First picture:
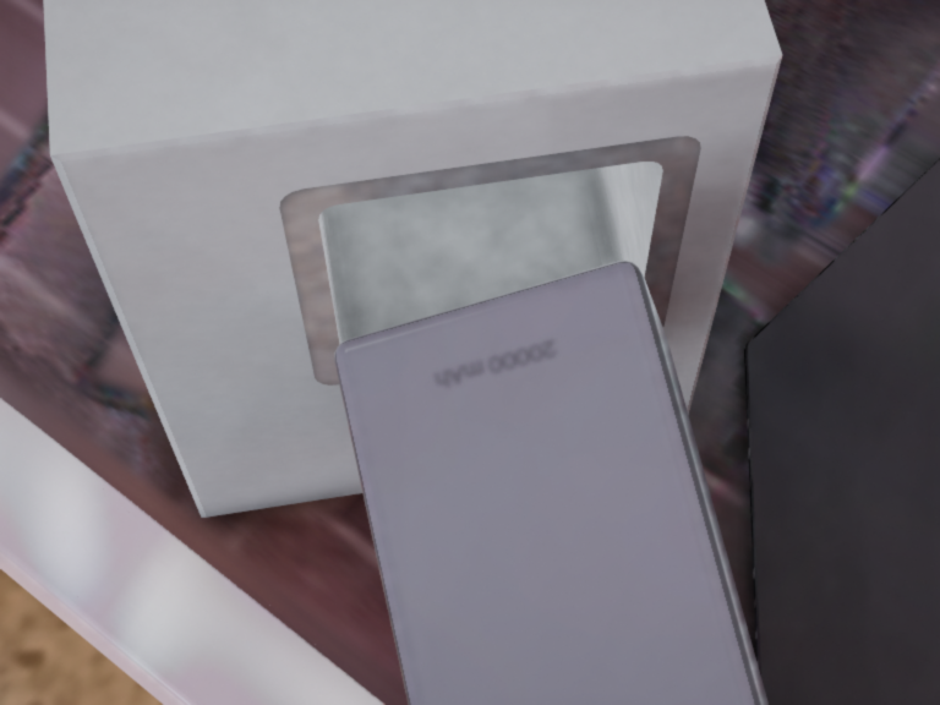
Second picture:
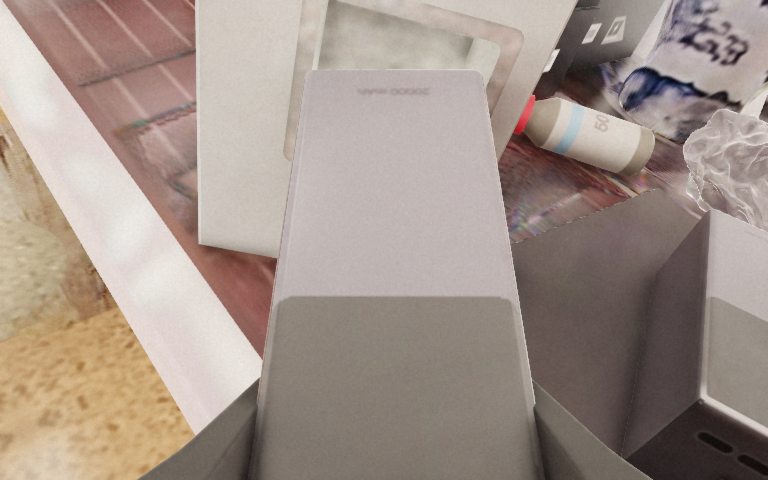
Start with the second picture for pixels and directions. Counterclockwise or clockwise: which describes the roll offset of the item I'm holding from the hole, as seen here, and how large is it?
Counterclockwise, 14°.
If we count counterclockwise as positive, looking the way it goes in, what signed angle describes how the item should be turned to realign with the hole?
-14°
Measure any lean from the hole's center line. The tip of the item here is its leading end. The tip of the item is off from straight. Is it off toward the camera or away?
toward
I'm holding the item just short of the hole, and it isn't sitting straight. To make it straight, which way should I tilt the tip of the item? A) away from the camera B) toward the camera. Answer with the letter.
A
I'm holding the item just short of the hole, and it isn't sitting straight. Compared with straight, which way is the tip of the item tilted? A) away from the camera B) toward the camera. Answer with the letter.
B
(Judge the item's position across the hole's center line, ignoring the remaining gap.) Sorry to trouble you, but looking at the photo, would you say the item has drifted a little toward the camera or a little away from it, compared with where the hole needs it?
away
